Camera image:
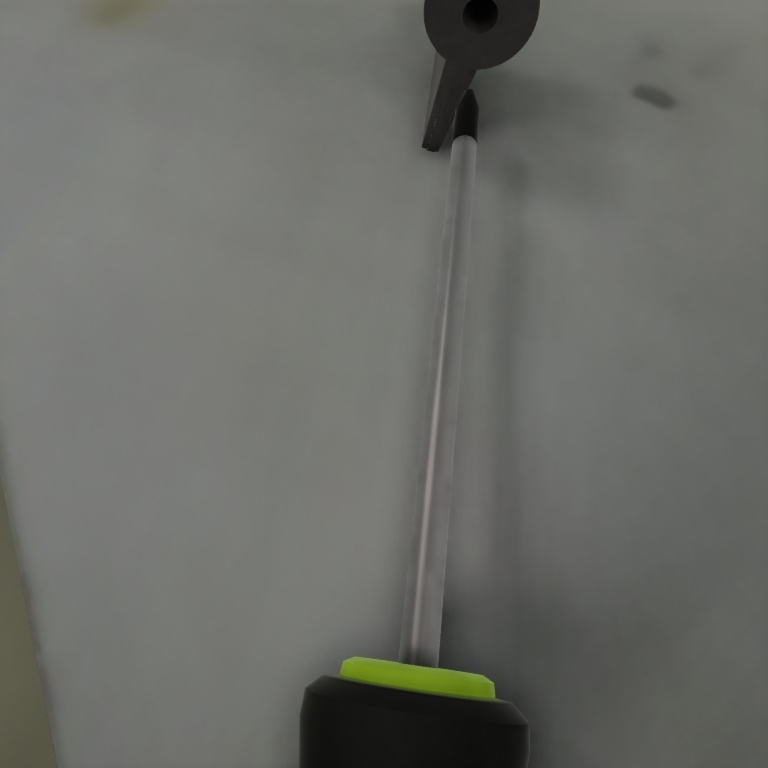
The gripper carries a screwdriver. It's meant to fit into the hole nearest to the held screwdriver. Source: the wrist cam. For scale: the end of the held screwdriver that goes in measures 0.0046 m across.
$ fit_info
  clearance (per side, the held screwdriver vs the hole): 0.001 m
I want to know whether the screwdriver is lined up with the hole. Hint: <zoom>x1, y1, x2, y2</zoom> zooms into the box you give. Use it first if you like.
<zoom>380, 0, 660, 280</zoom>
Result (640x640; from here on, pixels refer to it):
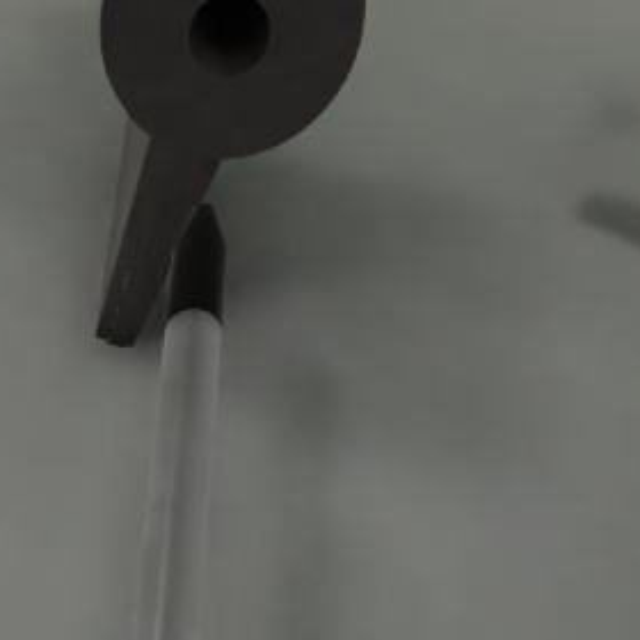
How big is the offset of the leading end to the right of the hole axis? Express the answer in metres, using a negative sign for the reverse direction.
-0.0007
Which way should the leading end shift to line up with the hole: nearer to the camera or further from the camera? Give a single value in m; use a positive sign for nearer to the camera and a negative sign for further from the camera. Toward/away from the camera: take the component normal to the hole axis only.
0.0071
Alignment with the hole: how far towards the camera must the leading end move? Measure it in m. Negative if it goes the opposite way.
0.0071
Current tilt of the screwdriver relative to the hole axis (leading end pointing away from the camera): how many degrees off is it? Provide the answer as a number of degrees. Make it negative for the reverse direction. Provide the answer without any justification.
1
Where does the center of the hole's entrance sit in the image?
(229, 35)
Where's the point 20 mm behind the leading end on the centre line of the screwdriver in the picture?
(188, 378)
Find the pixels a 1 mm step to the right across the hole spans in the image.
12.2
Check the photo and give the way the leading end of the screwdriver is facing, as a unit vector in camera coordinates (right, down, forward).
[0.13, -0.89, 0.44]
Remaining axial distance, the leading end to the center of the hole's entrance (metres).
0.0119 m
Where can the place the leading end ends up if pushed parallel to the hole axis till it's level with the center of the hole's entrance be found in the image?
(212, 120)
